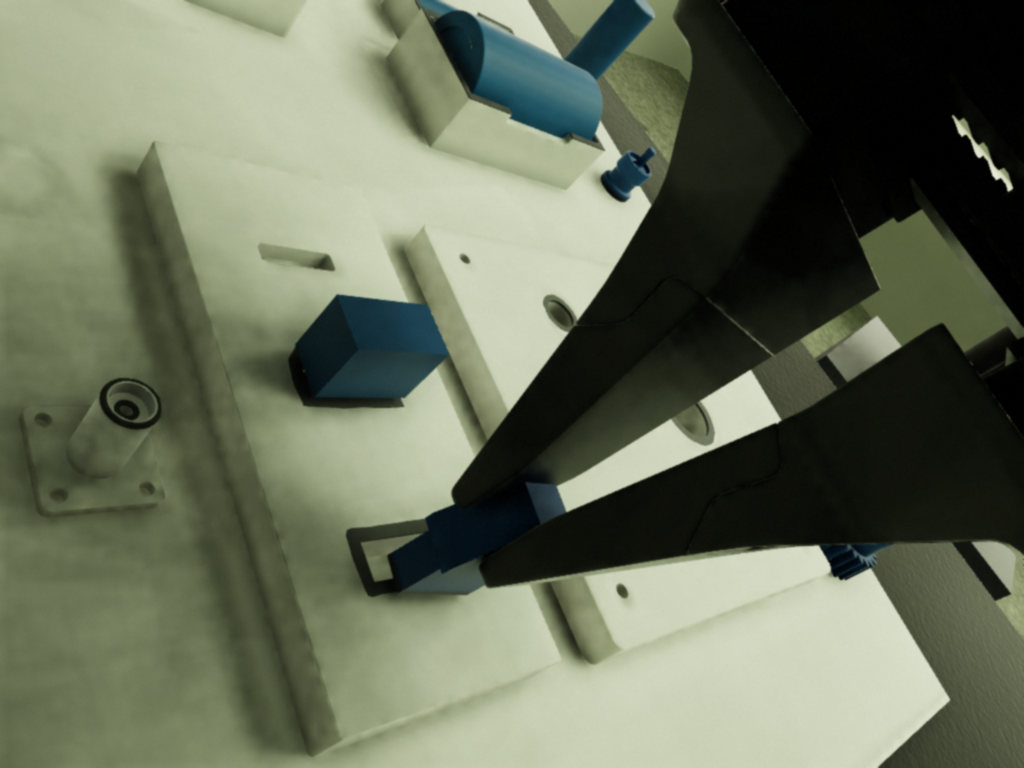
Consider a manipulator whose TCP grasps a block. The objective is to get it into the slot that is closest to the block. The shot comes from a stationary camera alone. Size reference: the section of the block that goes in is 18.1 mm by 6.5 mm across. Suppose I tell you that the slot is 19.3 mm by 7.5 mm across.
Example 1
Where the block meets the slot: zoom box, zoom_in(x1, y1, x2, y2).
zoom_in(280, 380, 620, 720)
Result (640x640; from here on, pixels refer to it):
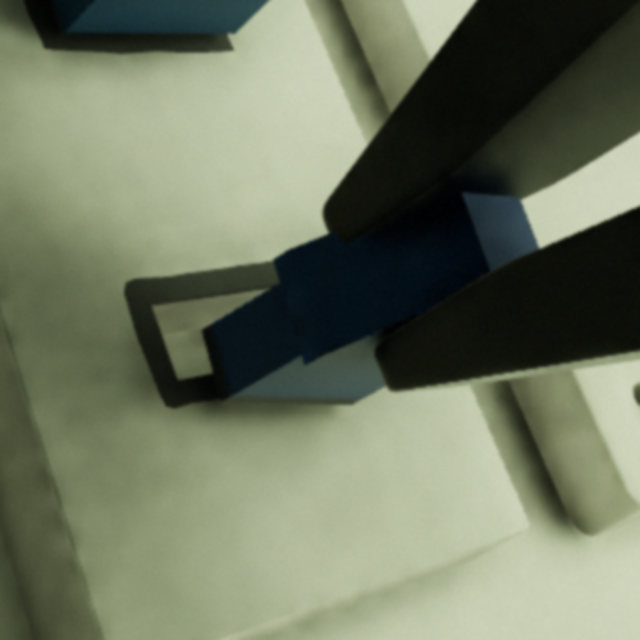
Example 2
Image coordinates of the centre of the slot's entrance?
[247, 327]
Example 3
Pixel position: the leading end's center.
[279, 368]
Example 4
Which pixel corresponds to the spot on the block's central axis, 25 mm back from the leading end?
[500, 242]
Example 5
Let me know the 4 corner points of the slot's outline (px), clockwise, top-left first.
[149, 302], [310, 279], [338, 350], [177, 381]
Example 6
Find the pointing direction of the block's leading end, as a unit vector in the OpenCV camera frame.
[-0.77, 0.51, 0.39]
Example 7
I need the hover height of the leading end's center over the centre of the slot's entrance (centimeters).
0.3 cm
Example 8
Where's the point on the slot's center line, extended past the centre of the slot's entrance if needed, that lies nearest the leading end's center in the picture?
[267, 311]
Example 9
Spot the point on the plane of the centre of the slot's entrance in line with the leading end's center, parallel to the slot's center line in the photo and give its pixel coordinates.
[259, 383]
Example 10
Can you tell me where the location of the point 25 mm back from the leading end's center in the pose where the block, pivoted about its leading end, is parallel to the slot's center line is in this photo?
[458, 238]
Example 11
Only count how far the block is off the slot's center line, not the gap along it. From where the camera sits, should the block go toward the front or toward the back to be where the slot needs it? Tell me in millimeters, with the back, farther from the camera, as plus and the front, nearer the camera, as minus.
+3 mm
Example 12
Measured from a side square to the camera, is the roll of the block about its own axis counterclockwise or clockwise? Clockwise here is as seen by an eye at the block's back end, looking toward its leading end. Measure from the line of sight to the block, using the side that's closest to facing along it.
clockwise
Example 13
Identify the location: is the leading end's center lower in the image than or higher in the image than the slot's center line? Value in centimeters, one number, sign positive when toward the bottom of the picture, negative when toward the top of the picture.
0.5
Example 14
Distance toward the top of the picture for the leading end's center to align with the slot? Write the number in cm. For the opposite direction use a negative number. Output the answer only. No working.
0.5
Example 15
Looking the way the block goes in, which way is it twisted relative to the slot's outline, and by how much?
Clockwise, 6°
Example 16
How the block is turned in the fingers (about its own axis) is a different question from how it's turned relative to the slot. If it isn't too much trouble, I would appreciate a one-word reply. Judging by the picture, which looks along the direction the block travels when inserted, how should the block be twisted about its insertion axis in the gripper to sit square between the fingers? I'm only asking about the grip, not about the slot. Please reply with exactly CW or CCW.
CCW
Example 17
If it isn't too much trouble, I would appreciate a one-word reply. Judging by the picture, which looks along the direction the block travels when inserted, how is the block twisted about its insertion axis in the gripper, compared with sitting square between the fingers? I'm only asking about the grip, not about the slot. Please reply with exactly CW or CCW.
CW
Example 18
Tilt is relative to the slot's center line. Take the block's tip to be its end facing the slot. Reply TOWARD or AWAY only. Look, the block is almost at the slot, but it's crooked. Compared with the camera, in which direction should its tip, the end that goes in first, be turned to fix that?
AWAY
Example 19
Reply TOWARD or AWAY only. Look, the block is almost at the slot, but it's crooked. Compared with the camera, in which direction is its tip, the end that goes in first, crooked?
TOWARD
